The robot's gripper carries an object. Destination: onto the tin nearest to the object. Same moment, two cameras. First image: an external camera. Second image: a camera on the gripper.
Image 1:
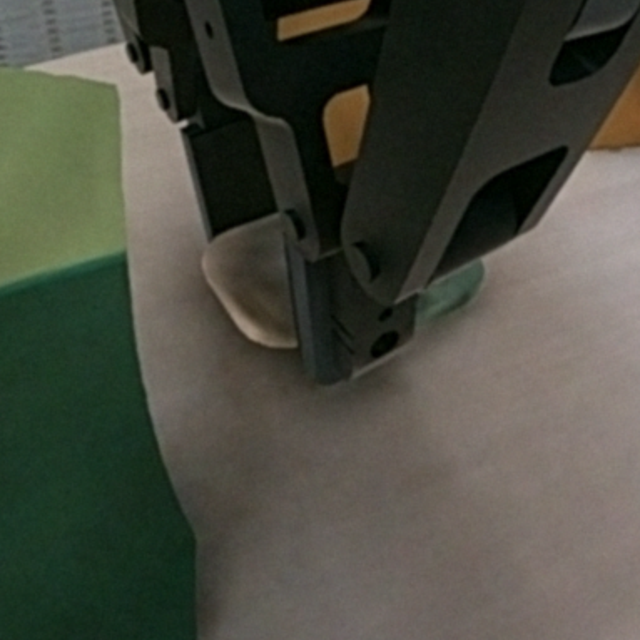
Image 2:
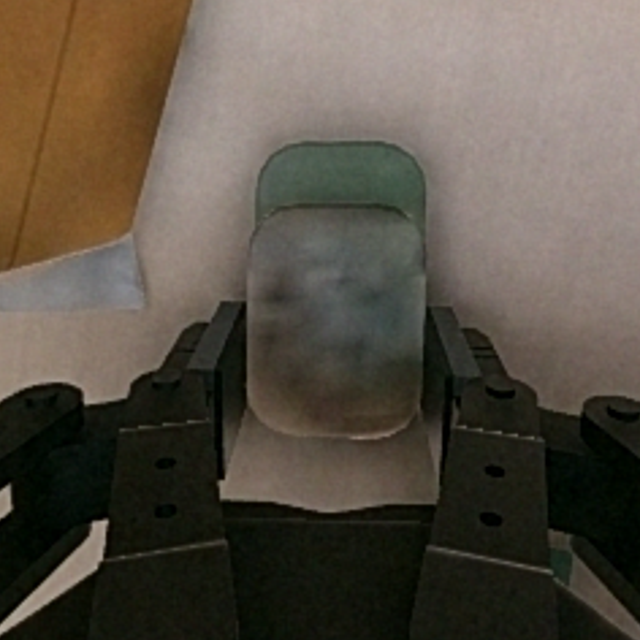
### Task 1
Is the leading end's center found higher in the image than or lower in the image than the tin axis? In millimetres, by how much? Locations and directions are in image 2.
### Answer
lower, 13 mm
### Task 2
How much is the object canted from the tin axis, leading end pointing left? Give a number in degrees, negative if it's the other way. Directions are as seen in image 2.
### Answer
1
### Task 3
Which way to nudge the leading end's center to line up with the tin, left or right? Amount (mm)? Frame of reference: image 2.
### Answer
right, 1 mm
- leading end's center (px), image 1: (326, 263)
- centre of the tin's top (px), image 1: (371, 264)
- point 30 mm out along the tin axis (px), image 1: (377, 156)
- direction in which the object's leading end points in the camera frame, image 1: [0.04, 0.70, 0.71]
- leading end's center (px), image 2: (334, 318)
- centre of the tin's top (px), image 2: (338, 257)
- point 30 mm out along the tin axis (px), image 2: (334, 293)
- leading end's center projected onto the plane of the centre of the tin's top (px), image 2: (335, 311)
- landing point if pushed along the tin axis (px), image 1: (326, 281)
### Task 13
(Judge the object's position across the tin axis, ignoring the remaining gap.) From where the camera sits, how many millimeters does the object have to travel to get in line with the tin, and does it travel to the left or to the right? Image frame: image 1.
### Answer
11 mm, to the right
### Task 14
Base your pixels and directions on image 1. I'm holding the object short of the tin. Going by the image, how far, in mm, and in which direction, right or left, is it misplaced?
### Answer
11 mm, left
